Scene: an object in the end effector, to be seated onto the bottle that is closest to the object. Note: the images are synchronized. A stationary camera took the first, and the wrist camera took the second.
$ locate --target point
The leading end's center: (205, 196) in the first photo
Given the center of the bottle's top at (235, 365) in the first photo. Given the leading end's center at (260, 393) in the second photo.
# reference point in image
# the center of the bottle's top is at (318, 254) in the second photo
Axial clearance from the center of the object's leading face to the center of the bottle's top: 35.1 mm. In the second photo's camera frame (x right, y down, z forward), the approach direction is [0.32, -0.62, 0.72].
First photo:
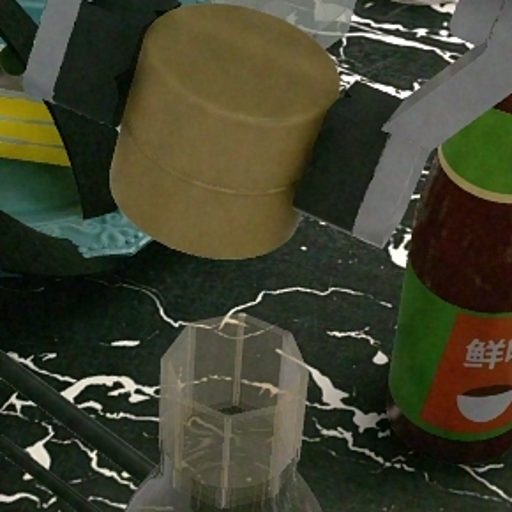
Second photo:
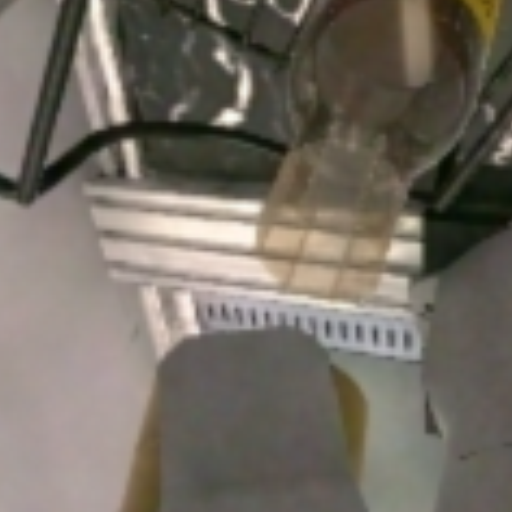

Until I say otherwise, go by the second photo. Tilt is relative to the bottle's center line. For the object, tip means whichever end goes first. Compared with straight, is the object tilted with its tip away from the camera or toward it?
It's tilted with its tip toward the camera.

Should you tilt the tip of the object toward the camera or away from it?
away

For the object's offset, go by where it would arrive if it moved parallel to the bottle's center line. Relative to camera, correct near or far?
Far

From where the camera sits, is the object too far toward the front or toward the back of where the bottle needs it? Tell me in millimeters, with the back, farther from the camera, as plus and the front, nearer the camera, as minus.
-7 mm

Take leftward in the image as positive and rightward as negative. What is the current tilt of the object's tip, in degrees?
9.6°

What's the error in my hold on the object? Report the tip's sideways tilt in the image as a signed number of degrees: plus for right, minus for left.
-9.6°
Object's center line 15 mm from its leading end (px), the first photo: (227, 119)
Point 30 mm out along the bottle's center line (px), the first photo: (243, 235)
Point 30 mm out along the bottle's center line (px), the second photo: (266, 392)
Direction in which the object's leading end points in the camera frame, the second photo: [0.17, -0.74, 0.65]
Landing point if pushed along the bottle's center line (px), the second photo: (323, 226)
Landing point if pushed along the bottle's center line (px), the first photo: (198, 351)

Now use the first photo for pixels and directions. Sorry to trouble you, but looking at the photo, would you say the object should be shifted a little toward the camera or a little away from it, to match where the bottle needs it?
toward

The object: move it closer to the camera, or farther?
Closer
